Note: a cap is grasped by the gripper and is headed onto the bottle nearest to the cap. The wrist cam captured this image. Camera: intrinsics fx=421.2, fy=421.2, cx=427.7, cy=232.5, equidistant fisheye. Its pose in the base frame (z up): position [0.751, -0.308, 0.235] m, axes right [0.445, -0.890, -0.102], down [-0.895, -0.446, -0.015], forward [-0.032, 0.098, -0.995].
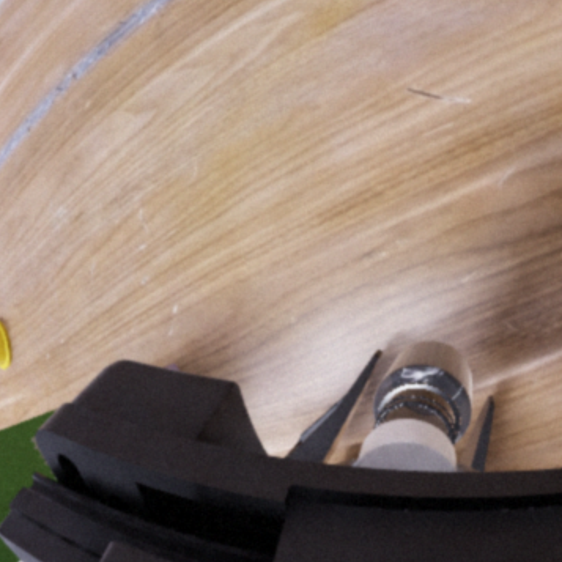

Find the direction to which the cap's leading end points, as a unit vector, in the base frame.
[-0.03, 0.09, -1.00]

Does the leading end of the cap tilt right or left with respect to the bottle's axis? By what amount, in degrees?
5° left

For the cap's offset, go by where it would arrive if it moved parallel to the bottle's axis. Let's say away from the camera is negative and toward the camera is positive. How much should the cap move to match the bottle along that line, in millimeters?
+6.0 mm

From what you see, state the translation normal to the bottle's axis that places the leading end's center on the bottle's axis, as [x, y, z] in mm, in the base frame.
[5.8, 1.7, 0.0]

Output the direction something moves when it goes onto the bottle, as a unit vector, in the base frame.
[0.00, 0.00, -1.00]

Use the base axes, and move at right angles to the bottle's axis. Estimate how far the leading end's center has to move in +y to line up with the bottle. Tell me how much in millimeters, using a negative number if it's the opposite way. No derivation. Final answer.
1.7

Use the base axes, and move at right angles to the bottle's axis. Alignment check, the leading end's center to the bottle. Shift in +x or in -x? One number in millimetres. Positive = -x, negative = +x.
-5.8

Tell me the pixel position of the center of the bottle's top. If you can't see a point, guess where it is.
(413, 439)

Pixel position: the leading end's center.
(407, 460)

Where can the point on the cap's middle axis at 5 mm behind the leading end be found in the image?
(407, 466)

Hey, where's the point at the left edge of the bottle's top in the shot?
(373, 426)

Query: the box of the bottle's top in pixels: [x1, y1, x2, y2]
[372, 402, 454, 473]

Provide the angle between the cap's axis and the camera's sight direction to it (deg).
31

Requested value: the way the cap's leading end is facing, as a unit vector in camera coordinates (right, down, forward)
[0.01, 0.00, 1.00]

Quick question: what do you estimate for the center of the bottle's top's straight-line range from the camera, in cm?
17.5 cm

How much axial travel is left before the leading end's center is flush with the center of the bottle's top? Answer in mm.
7.4 mm

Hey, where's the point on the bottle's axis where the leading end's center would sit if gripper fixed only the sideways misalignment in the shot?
(410, 447)

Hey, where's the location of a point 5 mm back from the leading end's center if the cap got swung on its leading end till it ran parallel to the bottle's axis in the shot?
(406, 466)

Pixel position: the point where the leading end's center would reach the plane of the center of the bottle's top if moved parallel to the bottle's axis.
(410, 451)
